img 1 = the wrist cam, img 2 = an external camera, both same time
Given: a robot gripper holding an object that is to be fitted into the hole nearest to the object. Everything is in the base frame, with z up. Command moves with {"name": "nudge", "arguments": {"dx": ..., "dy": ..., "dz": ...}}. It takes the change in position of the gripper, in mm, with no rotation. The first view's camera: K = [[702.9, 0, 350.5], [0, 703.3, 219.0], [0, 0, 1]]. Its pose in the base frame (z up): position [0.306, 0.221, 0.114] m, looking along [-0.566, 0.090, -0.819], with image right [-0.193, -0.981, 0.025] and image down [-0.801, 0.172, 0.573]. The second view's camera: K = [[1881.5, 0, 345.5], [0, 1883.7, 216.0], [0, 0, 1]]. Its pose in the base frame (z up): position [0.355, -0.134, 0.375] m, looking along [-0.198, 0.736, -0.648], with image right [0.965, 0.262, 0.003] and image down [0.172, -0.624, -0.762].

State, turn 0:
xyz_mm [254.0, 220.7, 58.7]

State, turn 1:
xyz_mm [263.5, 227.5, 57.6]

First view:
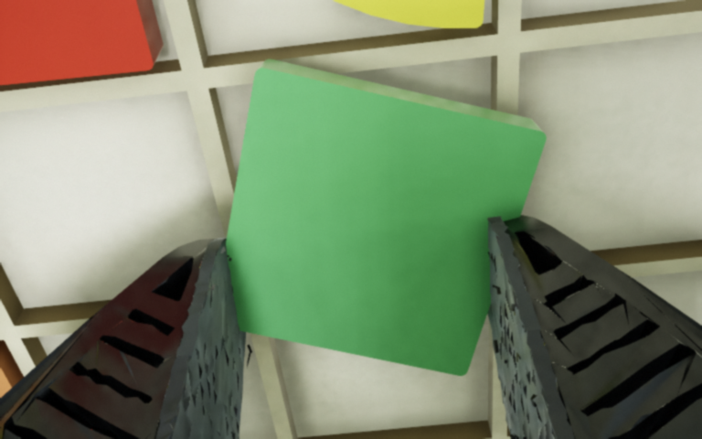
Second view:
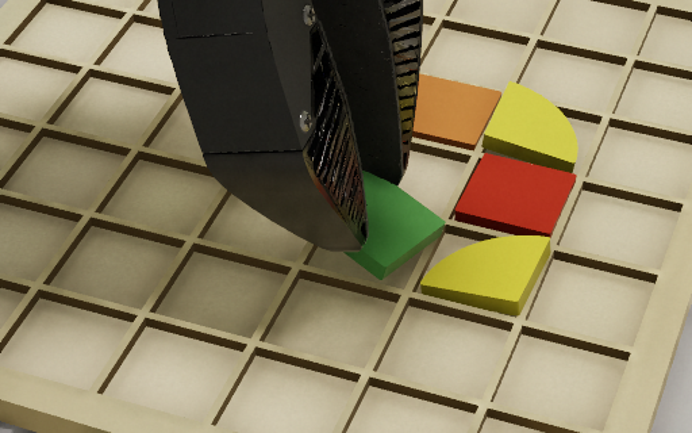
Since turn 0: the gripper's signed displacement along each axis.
[9.5, 6.8, -1.1]
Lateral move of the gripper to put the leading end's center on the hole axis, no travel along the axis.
{"name": "nudge", "arguments": {"dx": -0.5, "dy": 0.3, "dz": 0.0}}
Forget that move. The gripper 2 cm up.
{"name": "nudge", "arguments": {"dx": 0.0, "dy": 0.0, "dz": 20.0}}
